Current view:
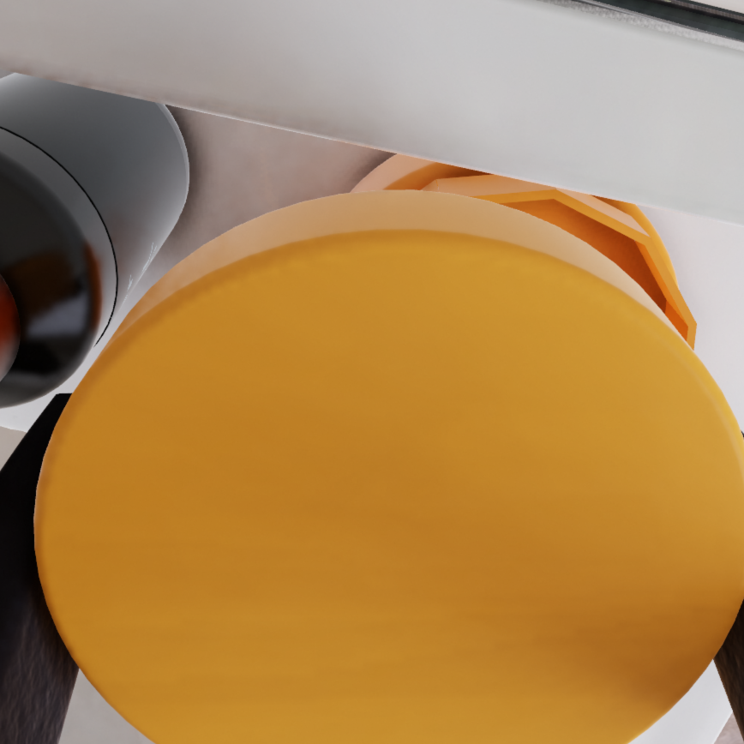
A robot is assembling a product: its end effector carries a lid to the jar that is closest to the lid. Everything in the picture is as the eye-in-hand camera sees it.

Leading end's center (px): (396, 504)
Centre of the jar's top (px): (501, 387)
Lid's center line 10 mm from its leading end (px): (398, 554)
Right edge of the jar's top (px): (698, 351)
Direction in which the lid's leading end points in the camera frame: [-0.03, -0.52, 0.85]
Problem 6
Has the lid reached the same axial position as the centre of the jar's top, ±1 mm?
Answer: No
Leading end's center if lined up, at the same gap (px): (550, 552)
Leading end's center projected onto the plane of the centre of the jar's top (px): (389, 347)
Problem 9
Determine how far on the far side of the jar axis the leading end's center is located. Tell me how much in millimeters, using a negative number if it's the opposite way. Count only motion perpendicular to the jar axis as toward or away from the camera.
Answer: -11.1
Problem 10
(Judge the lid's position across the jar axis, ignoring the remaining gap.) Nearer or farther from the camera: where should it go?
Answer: farther
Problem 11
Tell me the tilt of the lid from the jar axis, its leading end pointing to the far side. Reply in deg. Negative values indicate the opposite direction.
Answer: 1
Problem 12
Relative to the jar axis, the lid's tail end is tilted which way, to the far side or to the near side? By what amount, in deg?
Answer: Near side, 1°
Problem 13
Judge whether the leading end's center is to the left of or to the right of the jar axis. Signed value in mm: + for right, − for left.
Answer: -17.4
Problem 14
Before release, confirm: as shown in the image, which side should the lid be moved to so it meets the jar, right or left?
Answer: Right
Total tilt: 1°
